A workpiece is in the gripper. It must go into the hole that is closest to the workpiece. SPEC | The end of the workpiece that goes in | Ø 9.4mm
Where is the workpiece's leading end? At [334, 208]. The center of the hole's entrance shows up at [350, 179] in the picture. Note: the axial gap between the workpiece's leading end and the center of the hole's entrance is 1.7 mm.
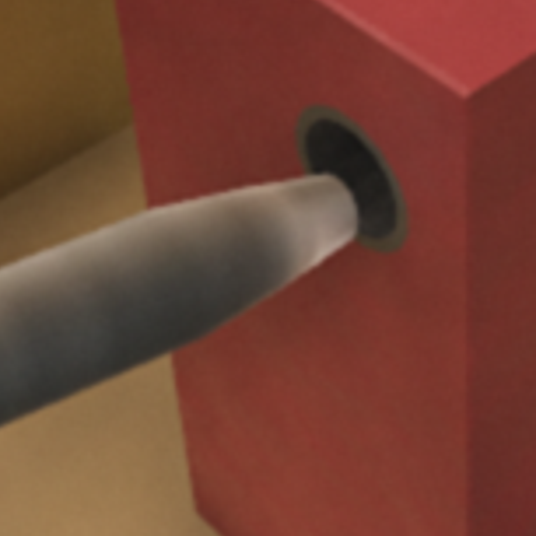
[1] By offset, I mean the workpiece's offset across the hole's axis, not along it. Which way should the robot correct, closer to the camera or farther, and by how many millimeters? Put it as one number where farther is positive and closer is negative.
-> -1.9 mm
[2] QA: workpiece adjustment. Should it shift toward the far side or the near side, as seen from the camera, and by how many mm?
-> Near side, 1.9 mm
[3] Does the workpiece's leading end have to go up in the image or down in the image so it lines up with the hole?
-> up
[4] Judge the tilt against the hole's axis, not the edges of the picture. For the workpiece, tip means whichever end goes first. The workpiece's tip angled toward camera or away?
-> away
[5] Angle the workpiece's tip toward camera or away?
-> toward
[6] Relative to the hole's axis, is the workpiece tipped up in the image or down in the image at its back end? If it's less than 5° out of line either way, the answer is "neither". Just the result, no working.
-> up
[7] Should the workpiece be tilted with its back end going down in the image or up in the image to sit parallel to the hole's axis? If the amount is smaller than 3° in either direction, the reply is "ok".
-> down
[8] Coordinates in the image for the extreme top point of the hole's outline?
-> [312, 121]
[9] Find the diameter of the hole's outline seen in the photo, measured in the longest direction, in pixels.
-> 137 px
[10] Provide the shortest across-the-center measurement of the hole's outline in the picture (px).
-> 63 px
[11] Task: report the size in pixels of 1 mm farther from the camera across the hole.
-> 5.8
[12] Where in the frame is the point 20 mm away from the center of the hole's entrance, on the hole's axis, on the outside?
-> [156, 304]
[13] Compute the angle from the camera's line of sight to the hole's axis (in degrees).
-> 63°
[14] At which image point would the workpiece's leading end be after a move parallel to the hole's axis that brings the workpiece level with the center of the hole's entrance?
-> [349, 198]
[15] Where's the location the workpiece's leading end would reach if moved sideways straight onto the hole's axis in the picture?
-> [334, 189]
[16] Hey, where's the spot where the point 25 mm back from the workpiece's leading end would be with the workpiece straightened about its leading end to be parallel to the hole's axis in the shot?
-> [89, 366]
